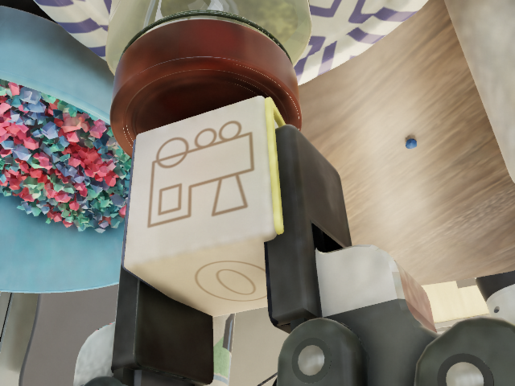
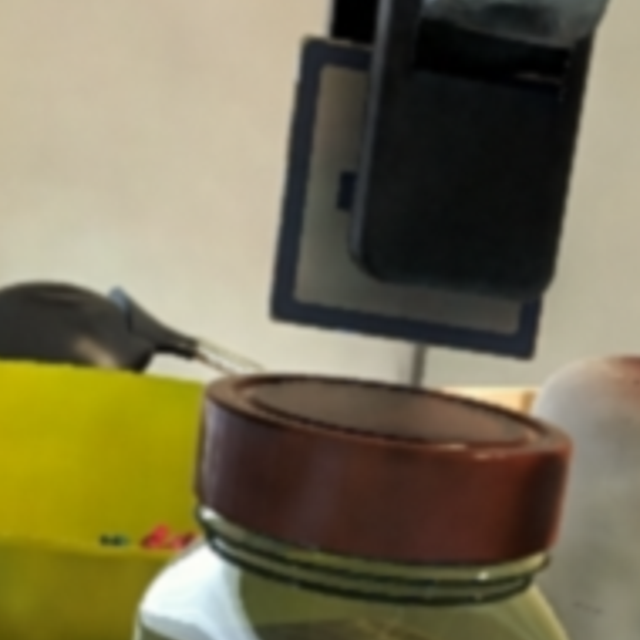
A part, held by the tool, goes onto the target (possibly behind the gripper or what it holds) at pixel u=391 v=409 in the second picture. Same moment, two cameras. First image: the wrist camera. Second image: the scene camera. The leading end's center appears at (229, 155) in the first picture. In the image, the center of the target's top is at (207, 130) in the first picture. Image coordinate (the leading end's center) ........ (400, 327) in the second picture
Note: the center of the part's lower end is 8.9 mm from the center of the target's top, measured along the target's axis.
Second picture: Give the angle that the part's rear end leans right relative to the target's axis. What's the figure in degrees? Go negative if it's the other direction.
0.5
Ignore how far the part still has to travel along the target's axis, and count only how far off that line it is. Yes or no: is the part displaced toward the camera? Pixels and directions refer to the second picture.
No
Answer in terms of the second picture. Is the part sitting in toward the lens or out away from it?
out
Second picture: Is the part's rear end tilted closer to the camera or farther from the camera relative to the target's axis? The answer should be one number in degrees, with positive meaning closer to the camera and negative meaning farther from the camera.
-0.6
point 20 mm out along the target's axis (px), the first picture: (206, 204)
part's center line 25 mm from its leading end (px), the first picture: (232, 259)
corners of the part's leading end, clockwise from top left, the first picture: (132, 133), (268, 90), (314, 173), (200, 204)
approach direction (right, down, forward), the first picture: [-0.04, -0.83, 0.55]
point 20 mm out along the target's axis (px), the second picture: (414, 235)
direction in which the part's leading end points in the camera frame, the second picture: [-0.16, 0.95, 0.27]
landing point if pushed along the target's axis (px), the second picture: (390, 401)
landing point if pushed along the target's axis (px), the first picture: (229, 124)
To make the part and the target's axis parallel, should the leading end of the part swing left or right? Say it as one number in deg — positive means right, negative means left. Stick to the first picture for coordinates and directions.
0.7
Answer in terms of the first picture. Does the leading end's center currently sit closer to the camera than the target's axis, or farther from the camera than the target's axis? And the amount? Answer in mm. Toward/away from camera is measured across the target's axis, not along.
closer, 2.4 mm
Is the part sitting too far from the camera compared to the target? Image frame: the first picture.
No
